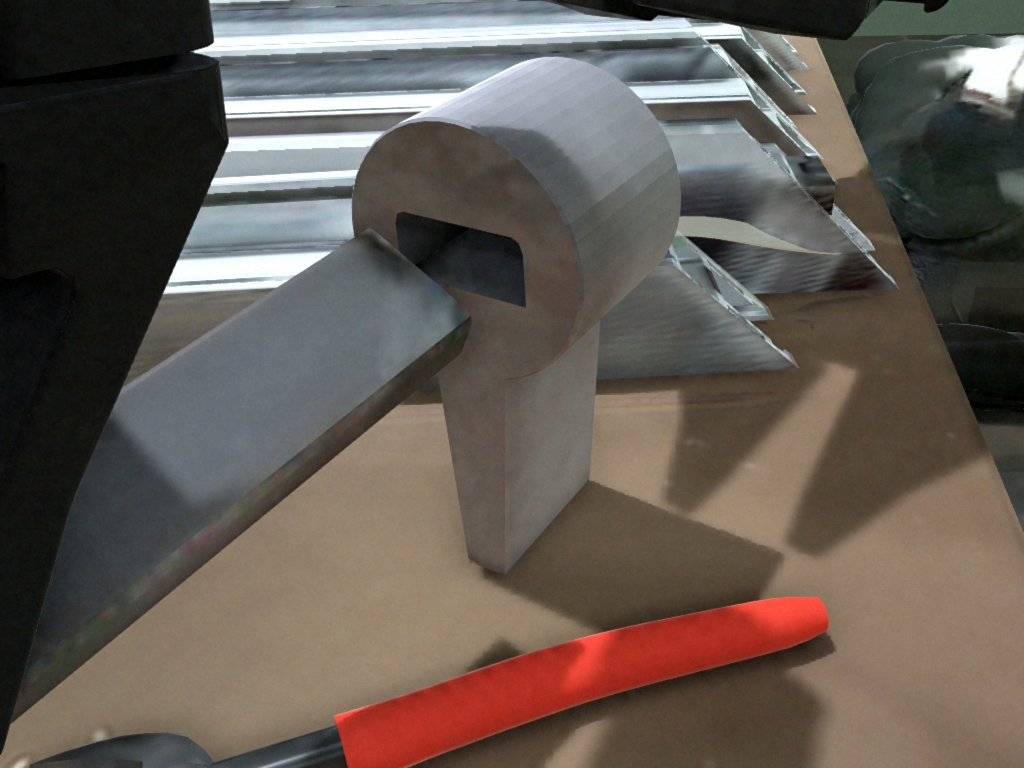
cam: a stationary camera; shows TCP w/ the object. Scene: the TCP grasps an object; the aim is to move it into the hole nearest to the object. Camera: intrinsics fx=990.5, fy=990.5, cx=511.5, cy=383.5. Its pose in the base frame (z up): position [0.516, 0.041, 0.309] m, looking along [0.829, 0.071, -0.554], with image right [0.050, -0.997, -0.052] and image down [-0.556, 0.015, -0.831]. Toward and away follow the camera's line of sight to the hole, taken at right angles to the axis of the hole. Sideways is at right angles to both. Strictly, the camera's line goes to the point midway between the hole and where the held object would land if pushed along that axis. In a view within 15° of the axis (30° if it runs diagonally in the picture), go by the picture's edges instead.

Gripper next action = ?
Tilt the object's back end 7 deg to the near side, pivoting on its leading end. Turn it 27 deg counterclockwise, as seen from its back end. Then guide it straight in.

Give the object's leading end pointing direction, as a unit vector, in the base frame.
[0.82, -0.57, 0.09]

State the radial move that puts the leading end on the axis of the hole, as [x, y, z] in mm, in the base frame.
[-0.2, -0.3, 0.3]

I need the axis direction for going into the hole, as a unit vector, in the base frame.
[0.87, -0.50, 0.00]

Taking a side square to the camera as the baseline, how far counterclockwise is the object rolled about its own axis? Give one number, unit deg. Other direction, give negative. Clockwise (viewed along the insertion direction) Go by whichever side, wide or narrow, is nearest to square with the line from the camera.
23
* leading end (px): (415, 288)
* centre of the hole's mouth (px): (458, 257)
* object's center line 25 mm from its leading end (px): (306, 367)
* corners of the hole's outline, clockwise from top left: (393, 209), (523, 240), (526, 307), (401, 273)
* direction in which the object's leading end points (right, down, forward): [0.60, -0.54, 0.59]
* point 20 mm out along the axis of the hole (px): (387, 307)
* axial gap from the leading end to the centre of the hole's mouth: 12 mm
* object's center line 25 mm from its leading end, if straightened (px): (313, 359)
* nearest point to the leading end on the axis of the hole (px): (416, 287)
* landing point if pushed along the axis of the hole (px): (457, 258)
